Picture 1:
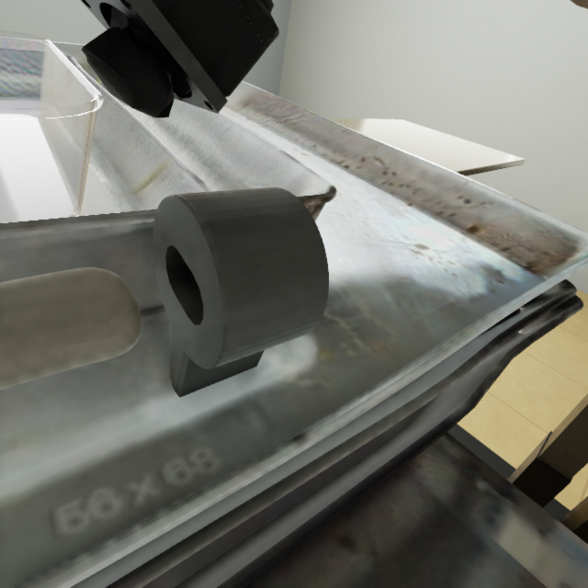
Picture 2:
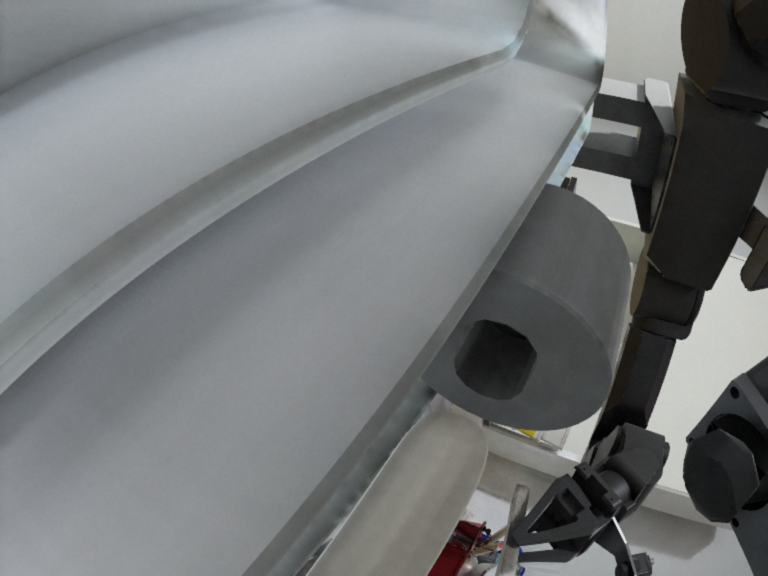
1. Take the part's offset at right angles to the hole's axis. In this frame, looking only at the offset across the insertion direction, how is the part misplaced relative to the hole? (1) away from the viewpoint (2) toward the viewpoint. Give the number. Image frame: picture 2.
1
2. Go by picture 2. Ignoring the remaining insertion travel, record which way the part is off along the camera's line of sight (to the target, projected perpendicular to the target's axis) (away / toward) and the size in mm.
Away, 2.8 mm
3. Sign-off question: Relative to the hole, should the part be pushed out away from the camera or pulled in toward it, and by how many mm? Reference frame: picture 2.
In toward the camera, 2.8 mm
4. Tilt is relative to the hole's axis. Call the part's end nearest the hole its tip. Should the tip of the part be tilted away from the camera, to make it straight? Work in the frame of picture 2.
Yes
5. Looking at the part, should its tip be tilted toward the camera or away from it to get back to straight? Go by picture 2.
away
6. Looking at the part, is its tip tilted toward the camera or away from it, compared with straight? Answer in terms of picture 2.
toward
